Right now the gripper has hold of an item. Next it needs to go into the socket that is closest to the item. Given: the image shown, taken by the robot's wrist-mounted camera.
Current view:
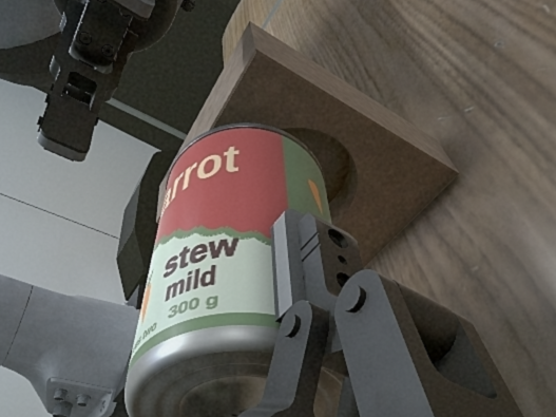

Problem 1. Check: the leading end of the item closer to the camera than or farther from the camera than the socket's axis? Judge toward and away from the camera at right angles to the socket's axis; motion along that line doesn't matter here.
Closer
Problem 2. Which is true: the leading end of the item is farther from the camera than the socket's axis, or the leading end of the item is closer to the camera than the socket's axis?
Closer
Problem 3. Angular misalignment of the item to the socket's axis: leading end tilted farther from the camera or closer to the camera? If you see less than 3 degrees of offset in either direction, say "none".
none
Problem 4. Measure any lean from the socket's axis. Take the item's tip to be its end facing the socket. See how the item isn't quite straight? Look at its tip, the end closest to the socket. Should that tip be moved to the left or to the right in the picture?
Left
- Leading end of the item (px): (246, 197)
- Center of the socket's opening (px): (289, 191)
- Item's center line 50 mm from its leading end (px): (245, 281)
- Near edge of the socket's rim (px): (280, 129)
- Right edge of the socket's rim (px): (357, 178)
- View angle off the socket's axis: 35.6 degrees
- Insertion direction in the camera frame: [-0.07, -0.71, 0.70]
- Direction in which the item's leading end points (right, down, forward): [0.00, -0.71, 0.70]
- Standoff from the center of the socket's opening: 31.8 mm
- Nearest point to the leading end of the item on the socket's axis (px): (298, 232)
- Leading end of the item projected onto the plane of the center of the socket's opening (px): (241, 156)
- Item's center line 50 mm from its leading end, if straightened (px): (255, 281)
